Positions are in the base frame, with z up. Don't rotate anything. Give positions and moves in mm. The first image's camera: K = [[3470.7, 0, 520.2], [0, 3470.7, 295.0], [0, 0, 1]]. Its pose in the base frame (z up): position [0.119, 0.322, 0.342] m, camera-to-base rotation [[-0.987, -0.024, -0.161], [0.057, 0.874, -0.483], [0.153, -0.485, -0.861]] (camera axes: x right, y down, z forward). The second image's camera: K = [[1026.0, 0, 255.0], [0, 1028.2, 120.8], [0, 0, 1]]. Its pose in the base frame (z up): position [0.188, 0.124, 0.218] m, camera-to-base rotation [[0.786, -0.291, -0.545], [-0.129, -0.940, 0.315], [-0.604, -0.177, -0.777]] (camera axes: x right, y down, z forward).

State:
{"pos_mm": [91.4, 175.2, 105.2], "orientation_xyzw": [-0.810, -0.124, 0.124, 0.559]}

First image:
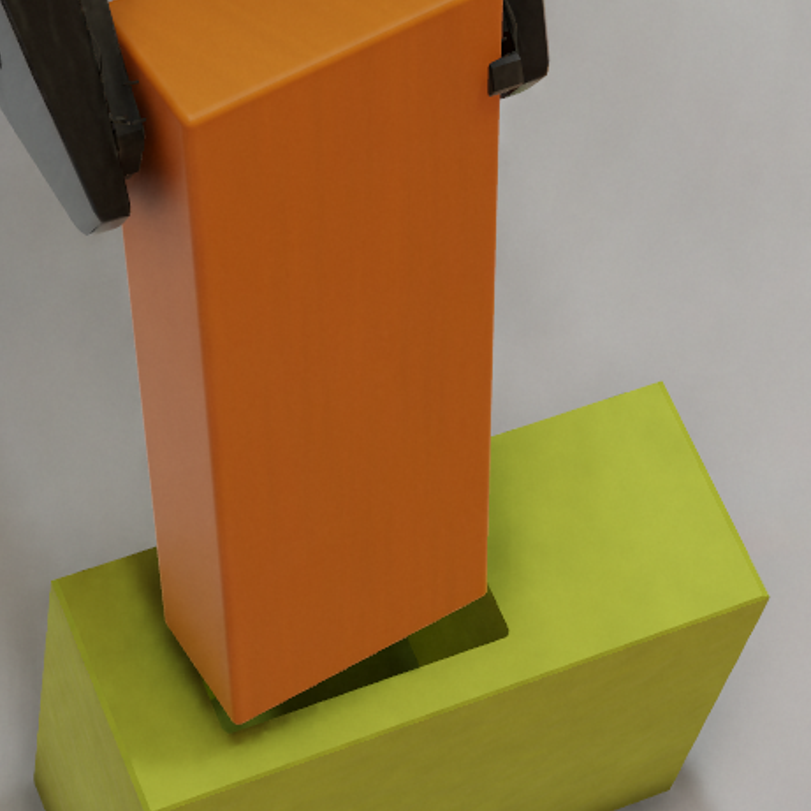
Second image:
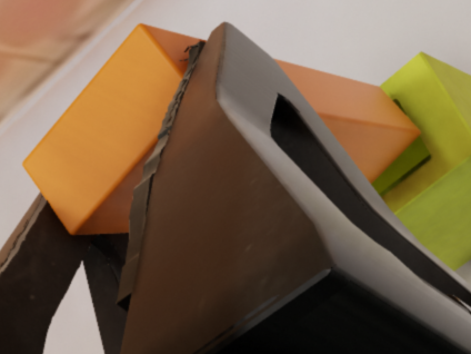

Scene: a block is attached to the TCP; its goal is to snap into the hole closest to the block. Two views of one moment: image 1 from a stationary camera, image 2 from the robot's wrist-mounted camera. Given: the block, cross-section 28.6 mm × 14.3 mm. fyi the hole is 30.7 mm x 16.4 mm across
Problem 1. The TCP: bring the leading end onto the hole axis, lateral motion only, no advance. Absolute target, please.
[89.6, 173.4, 105.2]

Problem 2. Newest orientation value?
[-0.810, -0.124, 0.124, 0.559]
